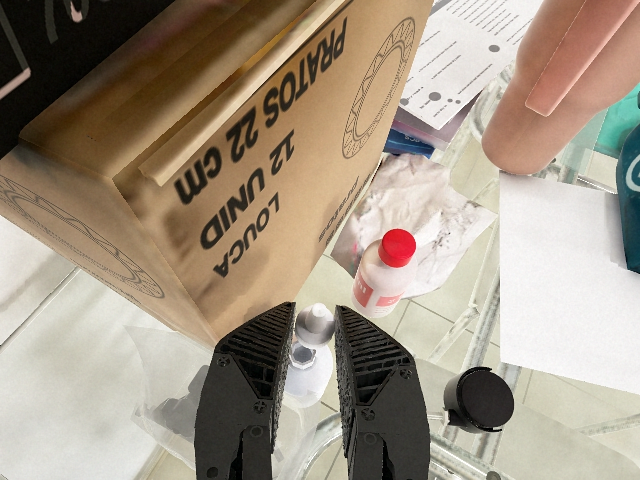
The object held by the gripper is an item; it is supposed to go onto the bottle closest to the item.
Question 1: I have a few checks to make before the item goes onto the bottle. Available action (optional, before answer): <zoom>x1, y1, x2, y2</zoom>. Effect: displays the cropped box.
<zoom>270, 280, 370, 380</zoom>
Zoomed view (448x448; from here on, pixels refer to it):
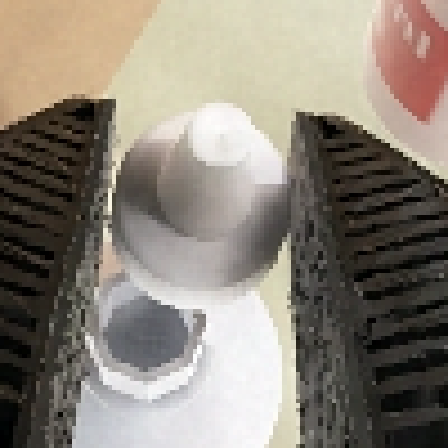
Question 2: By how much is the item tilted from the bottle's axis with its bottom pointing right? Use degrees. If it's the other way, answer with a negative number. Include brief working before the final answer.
Bottom at (196, 221)
30 mm back along its center line: (212, 162)
If it were straight, that would be at (207, 138)
The difference has a component of 5.2 px right
At about 10.45 px/mm, that's 5.2 / 10.45 = 0.5 mm
Its top leans asin(0.5 / 30) = 1° that way, so its bottom points left
Answer: -1
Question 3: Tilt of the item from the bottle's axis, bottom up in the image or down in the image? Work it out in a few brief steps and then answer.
Bottom at (196, 221)
30 mm back along its center line: (212, 162)
If it were straight, that would be at (207, 138)
The difference has a component of 24.0 px down in the image
At about 10.16 px/mm, that's 24.0 / 10.16 = 2.4 mm
Its top leans asin(2.4 / 30) = 5° that way, so its bottom points up in the image
Answer: Up
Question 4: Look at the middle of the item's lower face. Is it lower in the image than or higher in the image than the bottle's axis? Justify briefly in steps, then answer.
Bottom at (196, 221), bottle at (146, 321)
Gap along the axis ≈ 25.4 mm
Pushed straight on, it lands at (190, 276)
Its miss has a component of 45.8 px up in the image
Scale that way ≈ 8.22 px/mm
Offset = 45.8 / 8.22 = 5.6 mm
Answer: Higher
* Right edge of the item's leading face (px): (284, 223)
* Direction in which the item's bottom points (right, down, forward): [-0.06, 0.40, 0.92]
